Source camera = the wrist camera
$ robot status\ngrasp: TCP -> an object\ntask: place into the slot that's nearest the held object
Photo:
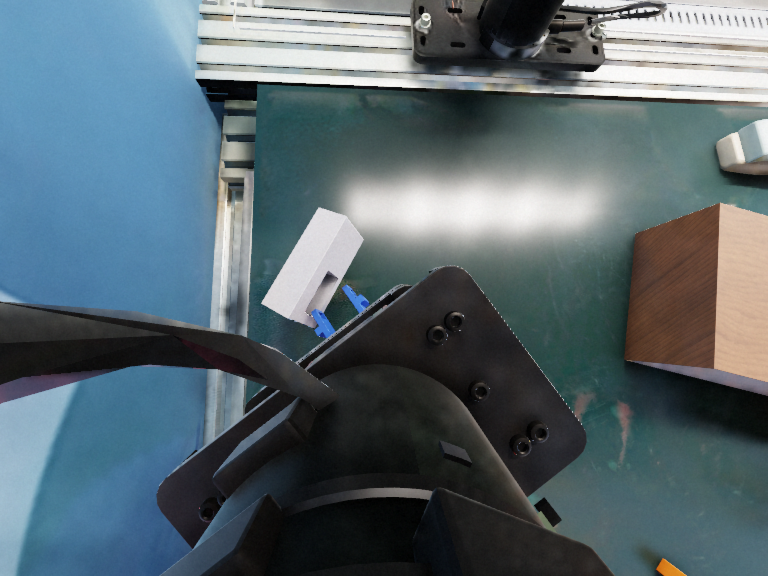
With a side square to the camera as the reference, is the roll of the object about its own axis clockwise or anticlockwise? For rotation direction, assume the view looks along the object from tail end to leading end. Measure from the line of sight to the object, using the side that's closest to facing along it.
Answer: Anticlockwise
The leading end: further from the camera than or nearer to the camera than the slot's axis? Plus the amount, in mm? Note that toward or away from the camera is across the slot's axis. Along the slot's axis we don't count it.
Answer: 0 mm
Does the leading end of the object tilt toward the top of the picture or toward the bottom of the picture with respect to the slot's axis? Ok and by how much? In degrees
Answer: Up, 27 deg
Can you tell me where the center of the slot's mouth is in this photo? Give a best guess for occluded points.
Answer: (322, 294)
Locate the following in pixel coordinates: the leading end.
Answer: (331, 299)
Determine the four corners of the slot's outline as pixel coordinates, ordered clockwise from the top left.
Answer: (328, 270), (338, 278), (316, 318), (303, 312)
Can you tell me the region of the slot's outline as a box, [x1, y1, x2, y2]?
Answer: [303, 270, 338, 318]
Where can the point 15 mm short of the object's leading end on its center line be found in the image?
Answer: (342, 316)
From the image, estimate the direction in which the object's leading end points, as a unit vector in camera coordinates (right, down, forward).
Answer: [-0.57, -0.74, 0.35]
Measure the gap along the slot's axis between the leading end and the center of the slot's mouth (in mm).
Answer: 9 mm
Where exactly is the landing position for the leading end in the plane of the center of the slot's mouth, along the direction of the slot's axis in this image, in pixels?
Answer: (322, 295)
